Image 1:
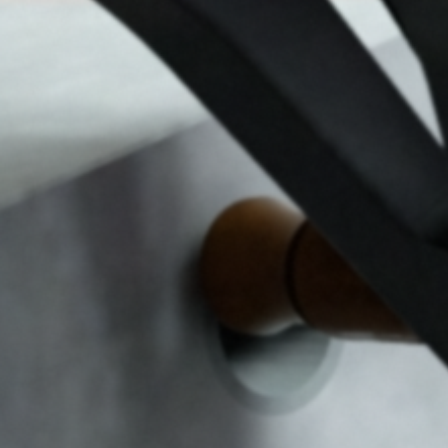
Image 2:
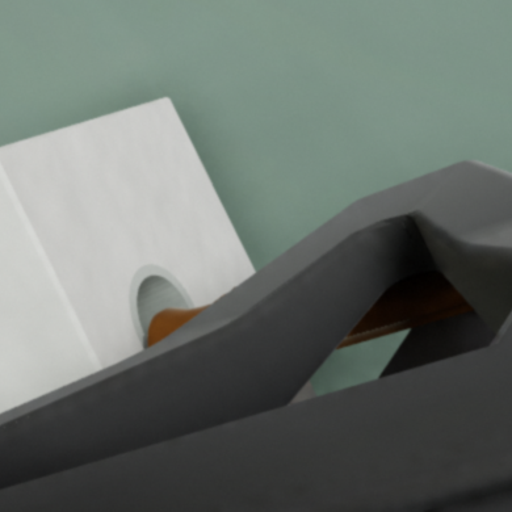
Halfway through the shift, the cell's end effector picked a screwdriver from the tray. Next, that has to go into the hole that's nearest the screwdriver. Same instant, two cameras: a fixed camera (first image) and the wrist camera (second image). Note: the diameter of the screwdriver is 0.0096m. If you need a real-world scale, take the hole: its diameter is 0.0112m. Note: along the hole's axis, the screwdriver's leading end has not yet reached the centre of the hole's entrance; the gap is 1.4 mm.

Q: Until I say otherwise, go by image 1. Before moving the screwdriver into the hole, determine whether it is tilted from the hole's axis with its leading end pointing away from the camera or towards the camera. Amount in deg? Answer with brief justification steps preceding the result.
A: If it were straight, the screwdriver would be seen about 44° from end-on
It's seen about 39° from end-on
Its back end leans 44 - 39 = 5° towards the camera, so its leading end points away from the camera
Answer: Away, 5°
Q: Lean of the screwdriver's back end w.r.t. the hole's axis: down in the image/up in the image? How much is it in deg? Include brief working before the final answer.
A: Leading end at [248, 264]
10 mm back along its center line: [342, 270]
If it were straight, that would be at [351, 268]
The difference has a component of 2.4 px down in the image
At about 14.75 px/mm, that's 2.4 / 14.75 = 0.2 mm
Its back end leans asin(0.2 / 10) = 1° that way, so its leading end points up in the image
Answer: Down, 1°
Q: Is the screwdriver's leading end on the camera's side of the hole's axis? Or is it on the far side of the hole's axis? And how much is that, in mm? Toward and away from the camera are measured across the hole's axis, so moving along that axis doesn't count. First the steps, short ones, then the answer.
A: Image 1: leading end at [248, 264], hole at [276, 316]
Image 2: leading end at [169, 352], hole at [167, 320]
Let g be the gap along the axis, d the offset away from image 1's camera, and s the offset downward in image 1
s ≈ -3.5 mm
In image 1 it looks -2.1 mm out along the axis: 0.7 g + 0.72 d = -2.1
In image 2 it looks 3.4 mm across the axis (down is positive): -0.98 d + 0.22 s = 3.4
Solving: g = 1.4 mm, d = -4.3 mm
Answer: Camera's side, 4.3 mm
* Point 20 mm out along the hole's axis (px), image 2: [311, 257]
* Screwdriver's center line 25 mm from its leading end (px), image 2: [369, 291]
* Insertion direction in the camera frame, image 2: [-0.84, 0.41, 0.36]
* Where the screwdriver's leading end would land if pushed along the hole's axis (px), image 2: [160, 356]
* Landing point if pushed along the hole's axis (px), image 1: [234, 264]
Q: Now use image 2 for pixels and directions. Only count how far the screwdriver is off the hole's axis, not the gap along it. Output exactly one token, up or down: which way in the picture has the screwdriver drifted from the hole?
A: down
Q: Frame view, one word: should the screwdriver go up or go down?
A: up
